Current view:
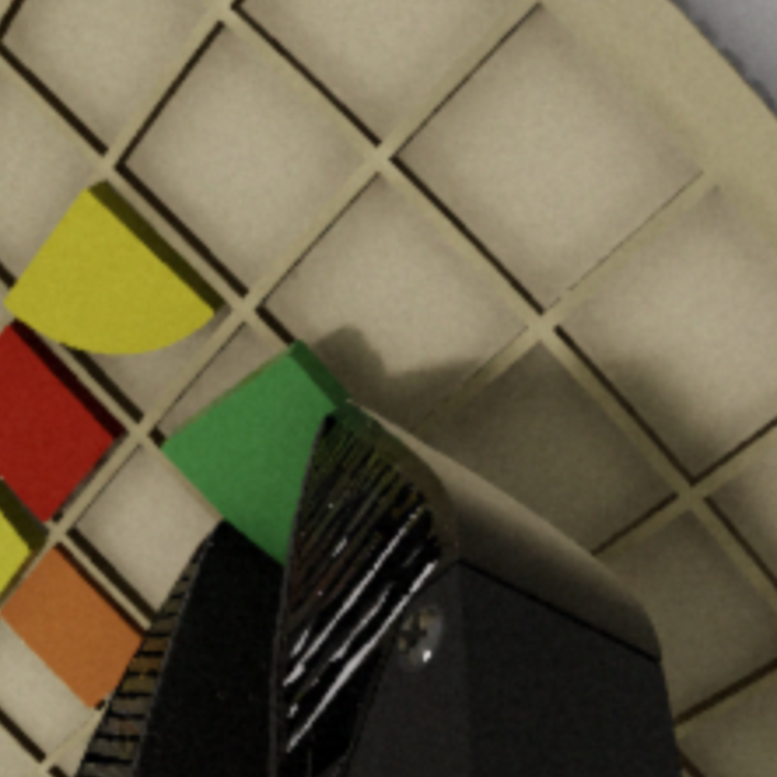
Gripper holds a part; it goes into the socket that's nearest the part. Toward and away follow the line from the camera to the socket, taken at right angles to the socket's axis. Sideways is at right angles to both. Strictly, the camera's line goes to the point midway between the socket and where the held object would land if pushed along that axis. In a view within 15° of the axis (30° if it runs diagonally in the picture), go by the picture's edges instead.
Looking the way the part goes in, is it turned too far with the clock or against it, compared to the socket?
With it
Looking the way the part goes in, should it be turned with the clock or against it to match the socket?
Against it
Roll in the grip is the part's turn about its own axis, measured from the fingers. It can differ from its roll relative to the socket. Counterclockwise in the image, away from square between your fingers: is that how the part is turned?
No
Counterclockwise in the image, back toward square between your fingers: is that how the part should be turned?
Yes
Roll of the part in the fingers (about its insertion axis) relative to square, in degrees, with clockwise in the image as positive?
10.3°
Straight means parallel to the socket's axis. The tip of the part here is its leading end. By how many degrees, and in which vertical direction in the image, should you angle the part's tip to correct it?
11.2° down
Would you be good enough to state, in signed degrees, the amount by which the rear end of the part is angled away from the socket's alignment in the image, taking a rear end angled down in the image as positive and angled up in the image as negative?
+11.2°
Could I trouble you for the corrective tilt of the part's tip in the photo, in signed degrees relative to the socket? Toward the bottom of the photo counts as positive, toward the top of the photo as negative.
+11.2°
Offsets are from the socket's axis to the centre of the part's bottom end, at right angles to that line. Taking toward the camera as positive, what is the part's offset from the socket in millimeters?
8.2 mm
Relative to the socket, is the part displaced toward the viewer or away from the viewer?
Toward the viewer
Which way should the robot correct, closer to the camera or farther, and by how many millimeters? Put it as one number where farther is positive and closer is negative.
+8.2 mm
